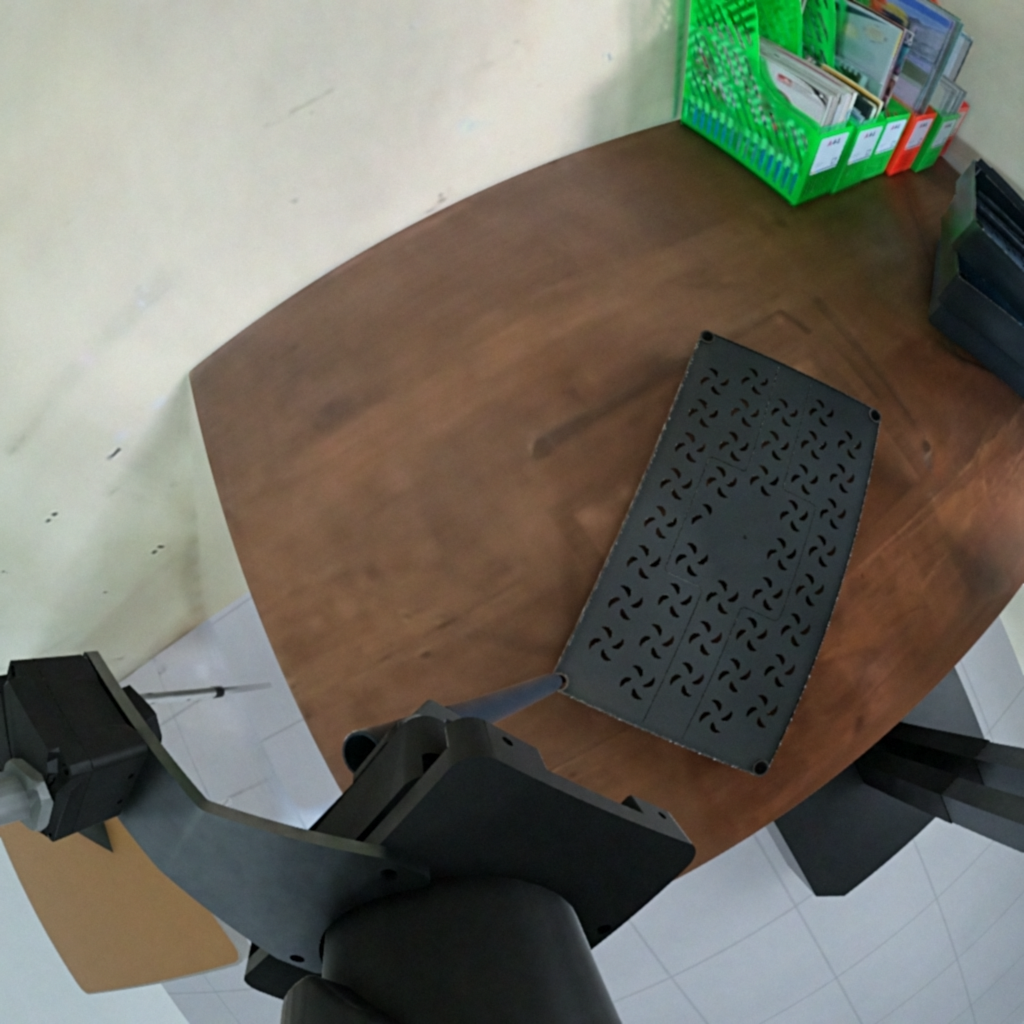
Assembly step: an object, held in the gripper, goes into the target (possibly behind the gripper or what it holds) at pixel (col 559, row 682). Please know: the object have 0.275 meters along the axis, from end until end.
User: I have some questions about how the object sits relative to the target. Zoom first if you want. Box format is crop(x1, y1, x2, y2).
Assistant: crop(500, 640, 600, 740)
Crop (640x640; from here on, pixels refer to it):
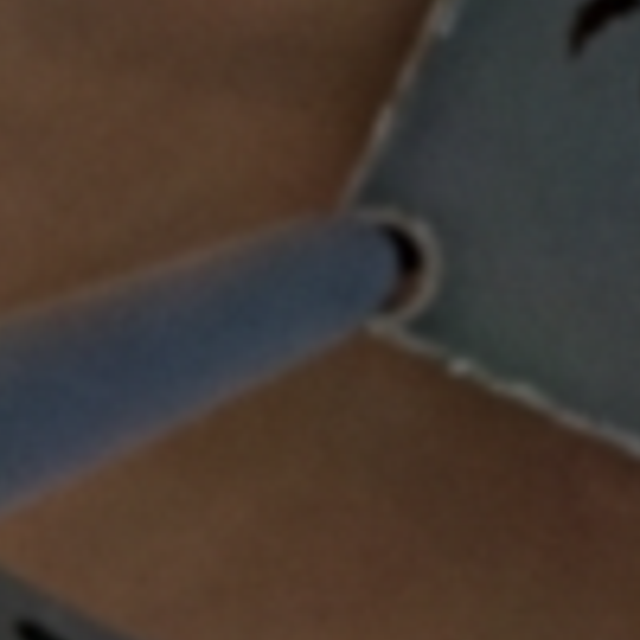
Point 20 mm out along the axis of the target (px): (370, 282)
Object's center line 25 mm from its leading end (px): (305, 284)

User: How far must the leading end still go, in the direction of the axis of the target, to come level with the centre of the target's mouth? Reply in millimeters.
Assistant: Unclear when looking along the axis: probably 5 to 51 mm. A look from the side would help.
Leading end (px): (349, 265)

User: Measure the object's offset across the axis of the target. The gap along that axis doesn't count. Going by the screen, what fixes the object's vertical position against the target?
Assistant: Bring it lower

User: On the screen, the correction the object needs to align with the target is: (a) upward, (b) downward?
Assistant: (b) downward
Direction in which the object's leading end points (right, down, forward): [0.29, 0.23, 0.93]

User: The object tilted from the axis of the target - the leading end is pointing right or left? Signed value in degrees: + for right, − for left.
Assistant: 9

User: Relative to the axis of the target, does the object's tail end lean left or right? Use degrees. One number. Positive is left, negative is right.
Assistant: 9
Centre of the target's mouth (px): (378, 268)
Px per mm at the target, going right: 7.3
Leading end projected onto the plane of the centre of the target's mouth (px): (362, 244)

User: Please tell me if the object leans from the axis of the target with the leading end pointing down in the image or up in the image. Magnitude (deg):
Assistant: 0°
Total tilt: 9°
